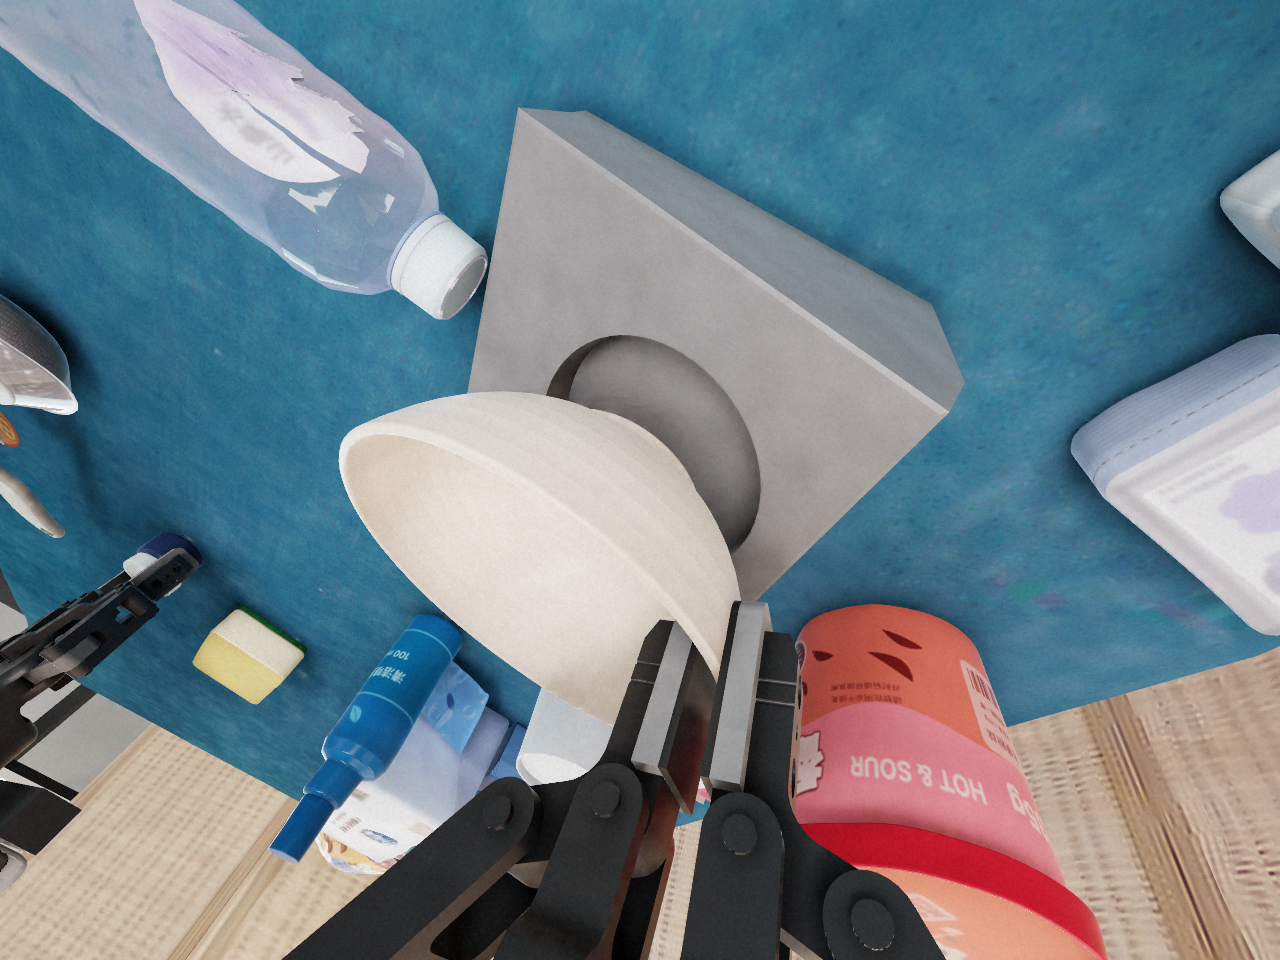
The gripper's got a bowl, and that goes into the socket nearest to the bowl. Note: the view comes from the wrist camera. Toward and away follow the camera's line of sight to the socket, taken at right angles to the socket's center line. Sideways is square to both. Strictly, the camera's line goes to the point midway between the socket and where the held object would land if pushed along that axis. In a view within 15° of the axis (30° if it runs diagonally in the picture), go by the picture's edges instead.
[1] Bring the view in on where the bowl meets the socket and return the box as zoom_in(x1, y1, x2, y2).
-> zoom_in(410, 260, 880, 730)
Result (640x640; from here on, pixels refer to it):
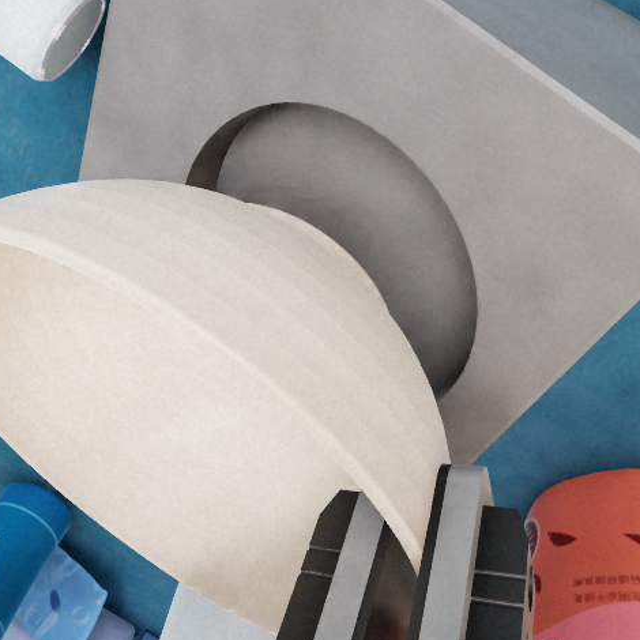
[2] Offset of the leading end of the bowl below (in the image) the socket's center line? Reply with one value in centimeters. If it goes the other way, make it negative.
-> +0.1
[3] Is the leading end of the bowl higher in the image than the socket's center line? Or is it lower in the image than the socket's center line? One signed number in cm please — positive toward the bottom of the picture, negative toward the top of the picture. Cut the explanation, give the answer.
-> +0.1
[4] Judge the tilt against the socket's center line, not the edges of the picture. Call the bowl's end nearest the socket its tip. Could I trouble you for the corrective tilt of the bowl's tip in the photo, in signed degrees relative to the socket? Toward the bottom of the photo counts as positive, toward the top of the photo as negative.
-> +13.6°
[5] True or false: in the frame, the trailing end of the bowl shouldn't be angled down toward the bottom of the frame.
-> True
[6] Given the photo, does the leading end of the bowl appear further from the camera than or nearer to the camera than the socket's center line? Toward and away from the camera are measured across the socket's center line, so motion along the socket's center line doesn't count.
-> further
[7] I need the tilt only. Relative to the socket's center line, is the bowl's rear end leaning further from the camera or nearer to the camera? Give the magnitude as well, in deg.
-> 7.6 degrees further
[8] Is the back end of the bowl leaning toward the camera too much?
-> No
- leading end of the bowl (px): (284, 298)
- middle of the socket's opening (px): (310, 275)
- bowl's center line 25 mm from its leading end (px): (224, 373)
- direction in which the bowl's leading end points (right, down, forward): [0.50, -0.65, 0.58]
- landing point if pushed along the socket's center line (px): (310, 280)
